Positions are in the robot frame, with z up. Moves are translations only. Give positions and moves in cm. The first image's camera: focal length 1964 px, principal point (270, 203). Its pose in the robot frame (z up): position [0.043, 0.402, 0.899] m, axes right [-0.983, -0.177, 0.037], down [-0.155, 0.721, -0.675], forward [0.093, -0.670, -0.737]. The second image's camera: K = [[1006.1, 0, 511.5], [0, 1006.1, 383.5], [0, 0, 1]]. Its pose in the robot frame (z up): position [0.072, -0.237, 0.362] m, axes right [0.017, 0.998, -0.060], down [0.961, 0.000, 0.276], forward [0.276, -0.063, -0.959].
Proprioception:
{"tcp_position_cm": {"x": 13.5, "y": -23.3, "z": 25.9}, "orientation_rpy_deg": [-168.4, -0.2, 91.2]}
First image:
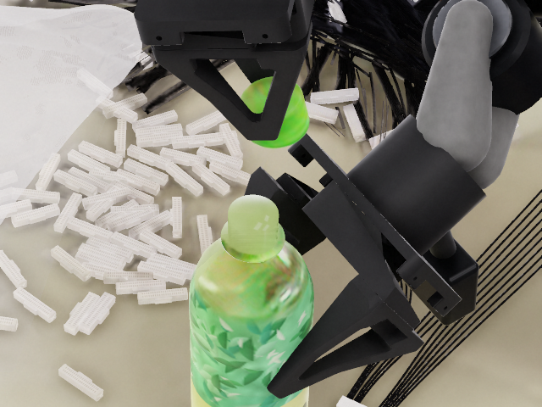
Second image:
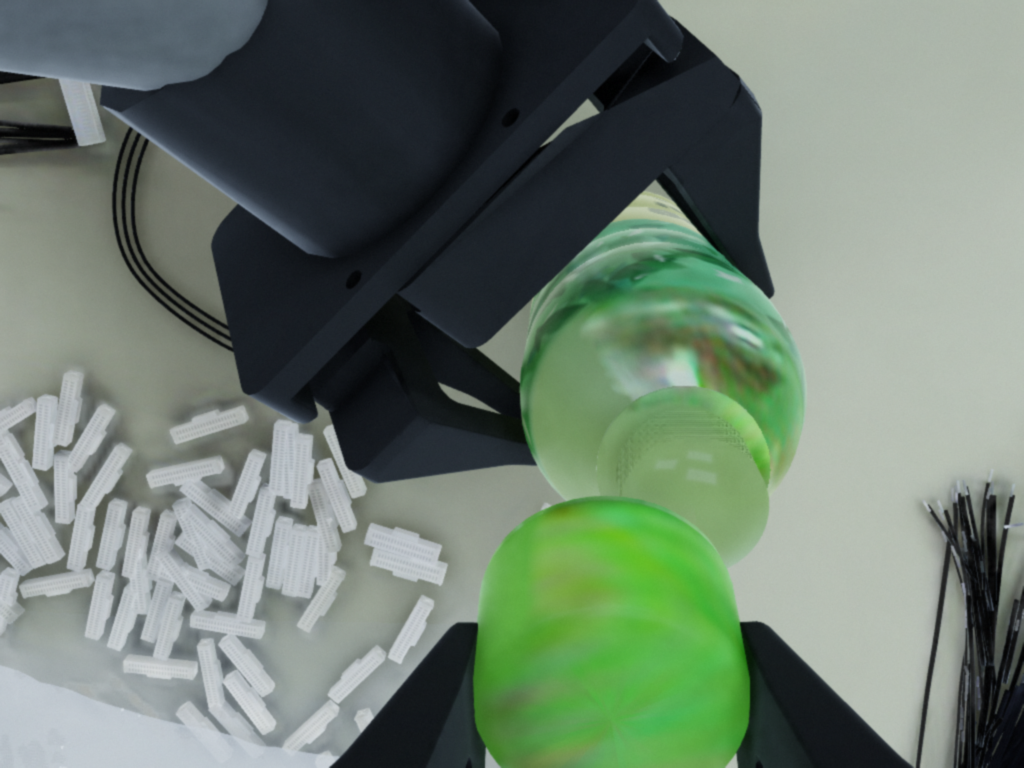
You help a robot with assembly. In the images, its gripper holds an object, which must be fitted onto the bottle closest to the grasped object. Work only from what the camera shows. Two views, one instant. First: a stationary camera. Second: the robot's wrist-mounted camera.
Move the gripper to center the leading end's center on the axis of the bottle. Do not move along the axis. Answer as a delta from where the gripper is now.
{"x": 0.7, "y": 1.6, "z": 0.0}
